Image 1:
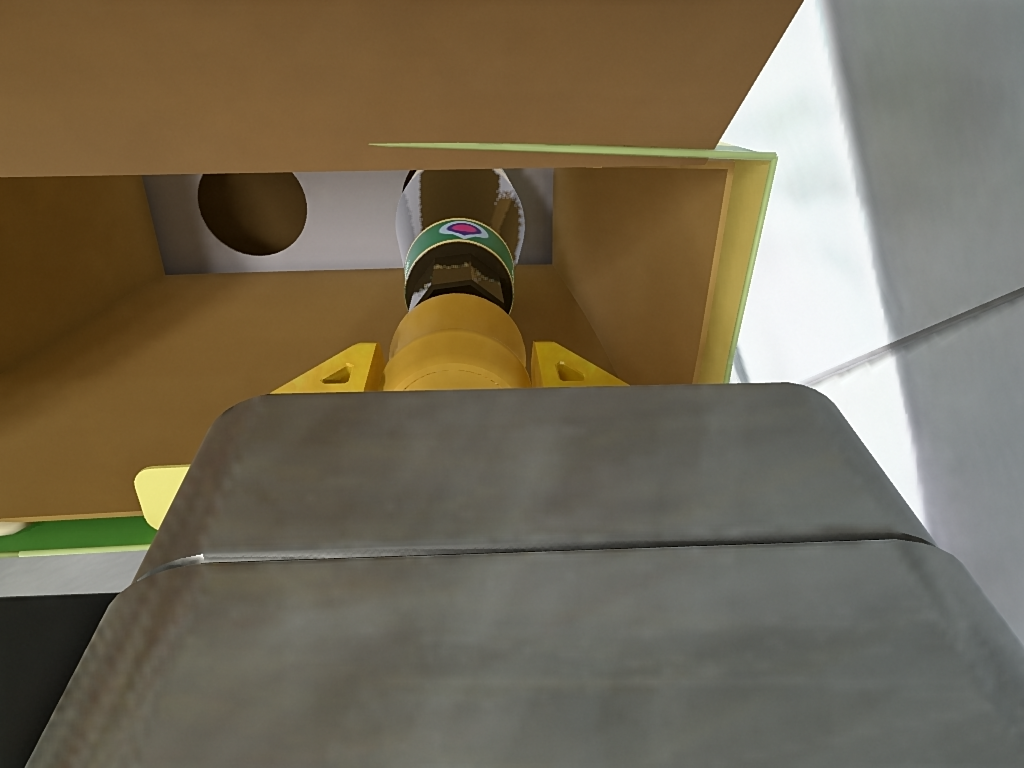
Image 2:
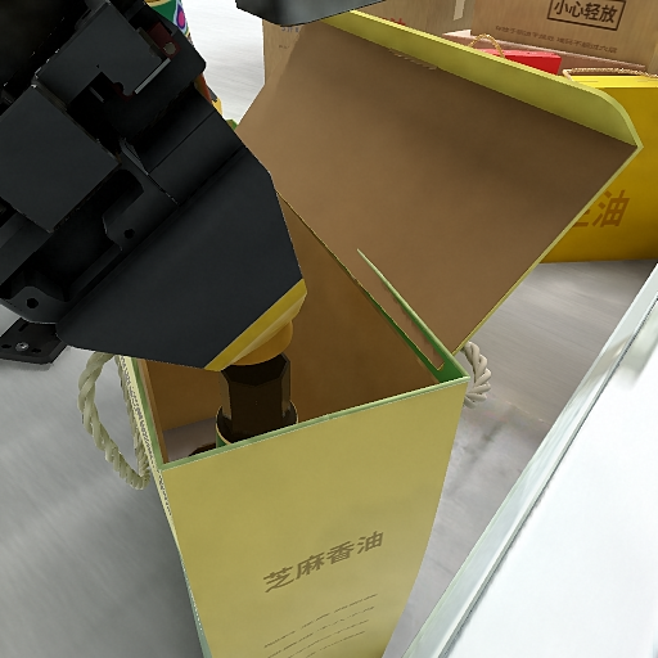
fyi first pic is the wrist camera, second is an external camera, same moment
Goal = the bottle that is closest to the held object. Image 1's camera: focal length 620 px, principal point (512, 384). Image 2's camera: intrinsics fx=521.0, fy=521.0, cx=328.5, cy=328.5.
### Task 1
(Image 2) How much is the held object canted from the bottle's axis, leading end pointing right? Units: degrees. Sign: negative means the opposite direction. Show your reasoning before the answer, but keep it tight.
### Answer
Leading end at (247, 334)
10 mm back along its center line: (244, 313)
If it were straight, that would be at (246, 313)
The difference has a component of 1.6 px left
At about 2.79 px/mm, that's 1.6 / 2.79 = 0.6 mm
Its rear end leans asin(0.6 / 10) = 3° that way, so its leading end points right
Answer: 3
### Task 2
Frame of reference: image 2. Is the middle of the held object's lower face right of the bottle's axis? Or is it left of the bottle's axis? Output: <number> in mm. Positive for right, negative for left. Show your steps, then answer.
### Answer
Leading end at (247, 334), bottle at (254, 363)
Gap along the axis ≈ 14.9 mm
Pushed straight on, it lands at (249, 364)
Its miss has a component of 5.1 px left
Scale that way ≈ 2.58 px/mm
Offset = 5.1 / 2.58 = 2.0 mm
Answer: -2.0
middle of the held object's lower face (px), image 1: (458, 356)
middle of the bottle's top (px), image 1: (458, 328)
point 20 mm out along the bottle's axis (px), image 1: (458, 356)
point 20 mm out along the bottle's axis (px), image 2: (252, 323)
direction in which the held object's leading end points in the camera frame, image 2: [0.01, 0.78, 0.62]
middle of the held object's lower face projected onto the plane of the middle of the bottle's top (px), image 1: (458, 335)
